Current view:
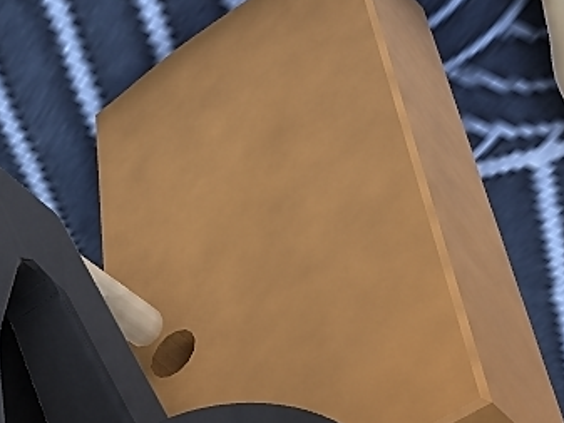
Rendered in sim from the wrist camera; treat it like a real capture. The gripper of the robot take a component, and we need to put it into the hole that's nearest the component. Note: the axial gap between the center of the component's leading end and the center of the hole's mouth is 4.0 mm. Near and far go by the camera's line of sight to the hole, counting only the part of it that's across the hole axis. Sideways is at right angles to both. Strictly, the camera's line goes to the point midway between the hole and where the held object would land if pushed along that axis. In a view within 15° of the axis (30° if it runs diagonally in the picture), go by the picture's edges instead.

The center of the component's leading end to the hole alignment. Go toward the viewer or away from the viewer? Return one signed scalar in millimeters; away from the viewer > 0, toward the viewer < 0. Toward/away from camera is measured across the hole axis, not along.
-0.1
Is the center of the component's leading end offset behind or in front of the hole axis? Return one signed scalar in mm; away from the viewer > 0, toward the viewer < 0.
+0.1
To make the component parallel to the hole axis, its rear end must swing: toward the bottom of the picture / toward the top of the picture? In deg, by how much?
3° up
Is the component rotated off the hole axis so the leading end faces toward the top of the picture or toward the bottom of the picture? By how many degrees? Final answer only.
3° up
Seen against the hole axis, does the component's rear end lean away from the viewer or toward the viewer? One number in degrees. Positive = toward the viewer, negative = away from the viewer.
+5
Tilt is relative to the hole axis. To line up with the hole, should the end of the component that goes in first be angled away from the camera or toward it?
toward
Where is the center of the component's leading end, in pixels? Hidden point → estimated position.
[149, 330]
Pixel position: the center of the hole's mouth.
[173, 353]
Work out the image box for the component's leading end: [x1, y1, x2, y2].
[134, 312, 166, 349]
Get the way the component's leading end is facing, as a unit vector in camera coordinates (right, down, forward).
[0.69, 0.48, 0.54]
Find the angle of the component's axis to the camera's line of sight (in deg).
50
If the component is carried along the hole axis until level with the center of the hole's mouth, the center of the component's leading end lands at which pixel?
[174, 350]
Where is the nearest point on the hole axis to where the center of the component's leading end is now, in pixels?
[148, 333]
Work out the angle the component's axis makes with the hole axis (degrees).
6
